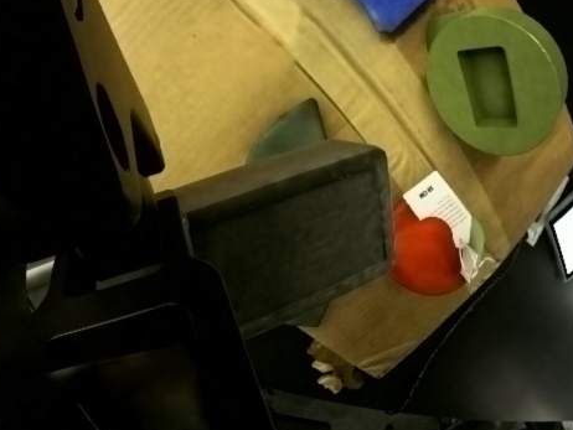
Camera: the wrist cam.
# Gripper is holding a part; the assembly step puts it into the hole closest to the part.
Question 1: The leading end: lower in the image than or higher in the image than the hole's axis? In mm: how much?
2.4 mm lower
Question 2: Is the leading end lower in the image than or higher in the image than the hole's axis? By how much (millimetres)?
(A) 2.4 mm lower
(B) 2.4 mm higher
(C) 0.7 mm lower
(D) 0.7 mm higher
A
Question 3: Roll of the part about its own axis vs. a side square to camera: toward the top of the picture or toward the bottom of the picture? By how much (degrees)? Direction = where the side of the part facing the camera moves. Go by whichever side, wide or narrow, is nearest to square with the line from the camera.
27° down
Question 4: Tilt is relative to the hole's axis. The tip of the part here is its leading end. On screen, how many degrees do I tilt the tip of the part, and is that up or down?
2°, up
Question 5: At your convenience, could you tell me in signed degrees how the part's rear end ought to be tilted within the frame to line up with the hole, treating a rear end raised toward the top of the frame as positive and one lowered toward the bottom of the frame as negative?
-2°
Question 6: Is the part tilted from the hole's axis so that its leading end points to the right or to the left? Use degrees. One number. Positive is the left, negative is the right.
-16
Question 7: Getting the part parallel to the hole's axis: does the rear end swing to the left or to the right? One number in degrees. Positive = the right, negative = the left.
16
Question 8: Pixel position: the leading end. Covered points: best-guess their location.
(370, 201)
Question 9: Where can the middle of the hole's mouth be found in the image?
(489, 88)
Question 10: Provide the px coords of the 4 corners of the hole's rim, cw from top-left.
(455, 51), (503, 45), (520, 128), (475, 126)
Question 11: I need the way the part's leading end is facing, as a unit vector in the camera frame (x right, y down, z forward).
[0.91, -0.34, 0.26]
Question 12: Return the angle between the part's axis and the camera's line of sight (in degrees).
58
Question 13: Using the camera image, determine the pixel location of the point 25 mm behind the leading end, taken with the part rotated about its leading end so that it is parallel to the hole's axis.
(327, 239)
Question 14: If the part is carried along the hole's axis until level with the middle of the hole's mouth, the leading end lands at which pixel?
(486, 91)
